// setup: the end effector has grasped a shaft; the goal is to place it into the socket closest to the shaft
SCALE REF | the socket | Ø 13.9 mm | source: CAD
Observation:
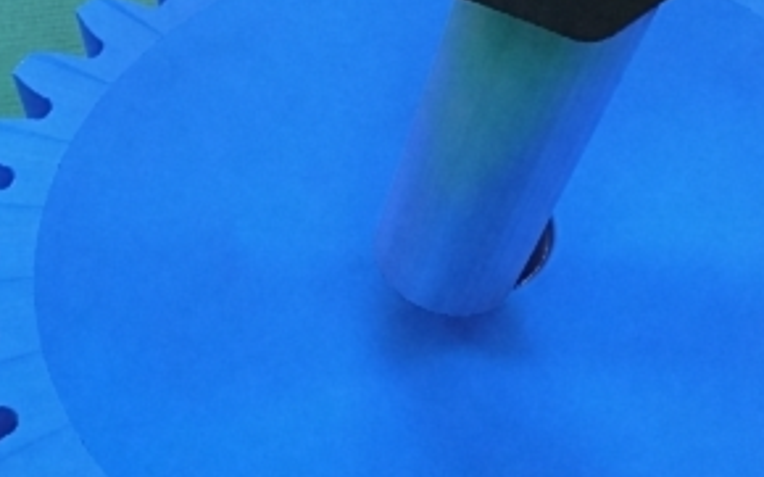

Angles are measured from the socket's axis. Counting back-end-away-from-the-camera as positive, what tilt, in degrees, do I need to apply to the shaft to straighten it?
-3 degrees
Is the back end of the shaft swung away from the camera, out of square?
Yes
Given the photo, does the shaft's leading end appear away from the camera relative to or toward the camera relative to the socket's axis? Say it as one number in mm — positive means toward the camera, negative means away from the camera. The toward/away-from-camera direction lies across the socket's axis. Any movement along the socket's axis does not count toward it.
+7
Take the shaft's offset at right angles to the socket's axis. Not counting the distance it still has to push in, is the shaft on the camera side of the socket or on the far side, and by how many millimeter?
On the camera side, 7 mm.
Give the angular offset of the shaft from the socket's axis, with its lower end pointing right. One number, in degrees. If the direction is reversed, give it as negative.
-13
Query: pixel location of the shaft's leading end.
(444, 259)
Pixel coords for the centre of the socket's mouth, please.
(467, 228)
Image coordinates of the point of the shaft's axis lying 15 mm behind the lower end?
(504, 119)
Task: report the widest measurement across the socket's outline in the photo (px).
160 px
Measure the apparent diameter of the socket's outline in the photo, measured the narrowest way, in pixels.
124 px
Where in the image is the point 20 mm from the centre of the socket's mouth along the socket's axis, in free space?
(489, 42)
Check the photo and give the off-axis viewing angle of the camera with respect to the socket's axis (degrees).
41°
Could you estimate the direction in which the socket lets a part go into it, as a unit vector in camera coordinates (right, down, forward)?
[0.07, 0.46, 0.89]
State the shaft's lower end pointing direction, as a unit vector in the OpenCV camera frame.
[-0.16, 0.48, 0.86]
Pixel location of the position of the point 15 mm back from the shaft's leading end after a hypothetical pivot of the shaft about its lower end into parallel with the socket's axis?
(457, 121)
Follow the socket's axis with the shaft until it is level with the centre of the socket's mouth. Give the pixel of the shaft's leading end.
(441, 291)
